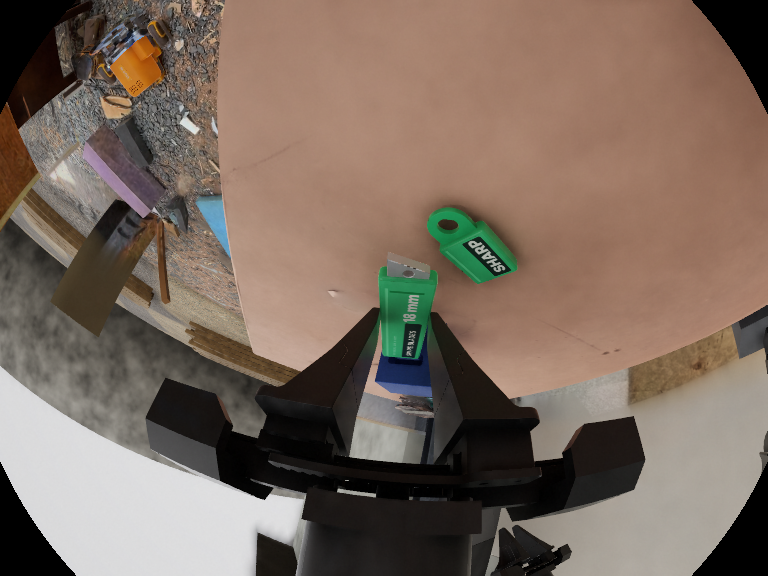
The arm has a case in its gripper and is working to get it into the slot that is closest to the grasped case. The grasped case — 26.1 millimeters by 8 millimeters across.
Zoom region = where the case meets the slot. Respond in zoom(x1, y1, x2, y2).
zoom(300, 220, 470, 390)
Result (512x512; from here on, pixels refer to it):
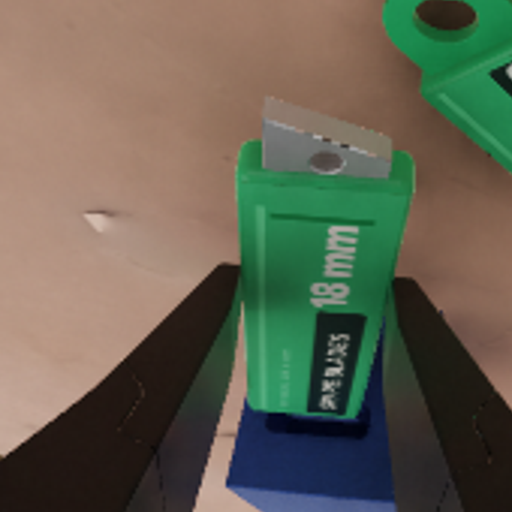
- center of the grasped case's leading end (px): (304, 401)
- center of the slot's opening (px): (317, 418)
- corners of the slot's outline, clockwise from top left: (270, 399), (372, 405), (366, 439), (263, 431)
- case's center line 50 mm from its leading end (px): (314, 301)
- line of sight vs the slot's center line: 27°
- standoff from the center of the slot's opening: 0.0110 m
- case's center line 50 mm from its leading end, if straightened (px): (220, 303)
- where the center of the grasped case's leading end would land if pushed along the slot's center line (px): (318, 417)
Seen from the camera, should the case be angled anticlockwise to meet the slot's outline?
No
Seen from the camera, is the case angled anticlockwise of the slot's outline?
Yes
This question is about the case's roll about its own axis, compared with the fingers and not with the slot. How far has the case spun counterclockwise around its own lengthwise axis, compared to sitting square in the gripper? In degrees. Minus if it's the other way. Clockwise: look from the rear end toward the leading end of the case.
0
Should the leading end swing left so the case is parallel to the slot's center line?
no
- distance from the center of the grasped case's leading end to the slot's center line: 0.0005 m
